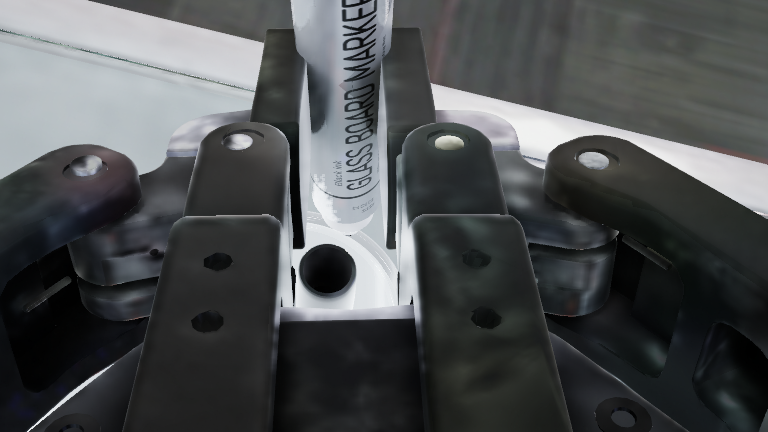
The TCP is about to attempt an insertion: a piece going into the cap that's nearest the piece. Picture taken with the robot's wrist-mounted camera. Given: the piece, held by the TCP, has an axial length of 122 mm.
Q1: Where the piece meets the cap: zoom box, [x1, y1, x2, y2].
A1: [270, 160, 420, 310]
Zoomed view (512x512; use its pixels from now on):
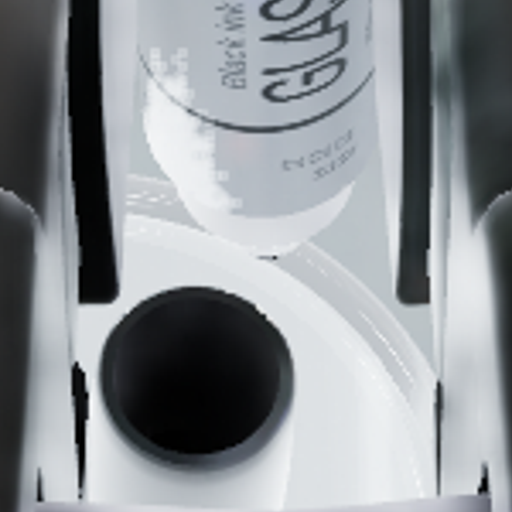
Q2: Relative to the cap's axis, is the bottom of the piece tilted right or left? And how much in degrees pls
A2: Right, 4°
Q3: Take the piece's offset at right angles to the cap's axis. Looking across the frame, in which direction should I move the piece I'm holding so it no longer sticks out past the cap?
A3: To the left.
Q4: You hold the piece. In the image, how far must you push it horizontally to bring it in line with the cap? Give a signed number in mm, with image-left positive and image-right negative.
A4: +4.0 mm
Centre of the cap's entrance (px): [196, 375]
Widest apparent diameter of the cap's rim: 168 px
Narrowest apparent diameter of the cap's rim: 156 px
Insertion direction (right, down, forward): [-0.10, 0.40, 0.91]
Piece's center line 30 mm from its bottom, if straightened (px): [295, 70]
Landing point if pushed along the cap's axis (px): [246, 381]
